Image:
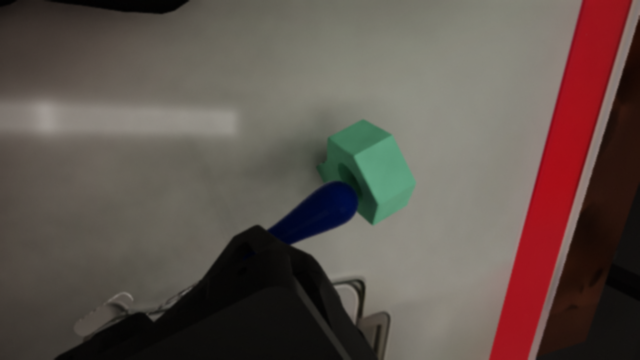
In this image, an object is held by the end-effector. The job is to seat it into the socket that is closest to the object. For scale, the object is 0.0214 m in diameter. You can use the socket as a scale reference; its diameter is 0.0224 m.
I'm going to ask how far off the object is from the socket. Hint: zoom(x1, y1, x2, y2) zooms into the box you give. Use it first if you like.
zoom(220, 90, 450, 320)
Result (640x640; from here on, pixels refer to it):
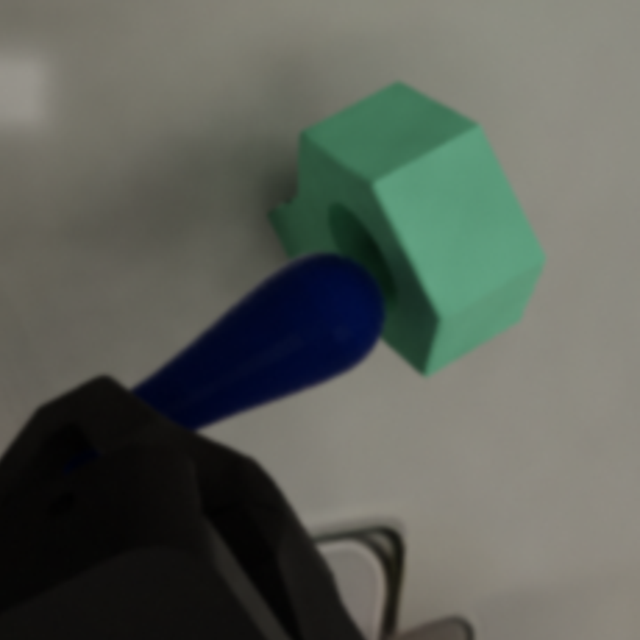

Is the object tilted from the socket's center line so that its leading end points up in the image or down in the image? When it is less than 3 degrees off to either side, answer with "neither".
neither

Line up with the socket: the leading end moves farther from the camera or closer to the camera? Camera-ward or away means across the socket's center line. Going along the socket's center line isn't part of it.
farther

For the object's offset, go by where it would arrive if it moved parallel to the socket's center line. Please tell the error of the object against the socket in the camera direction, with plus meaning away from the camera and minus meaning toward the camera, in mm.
-11.0 mm

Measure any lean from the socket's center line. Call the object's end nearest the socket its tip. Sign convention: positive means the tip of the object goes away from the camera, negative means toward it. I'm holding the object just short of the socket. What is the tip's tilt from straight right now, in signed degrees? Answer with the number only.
-13
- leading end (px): (376, 281)
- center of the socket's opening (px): (361, 257)
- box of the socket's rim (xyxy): [327, 202, 397, 311]
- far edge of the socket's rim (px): (346, 267)
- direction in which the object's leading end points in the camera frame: [0.86, -0.51, 0.03]
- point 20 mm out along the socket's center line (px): (268, 310)
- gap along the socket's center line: 3.3 mm
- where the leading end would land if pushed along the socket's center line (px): (392, 272)
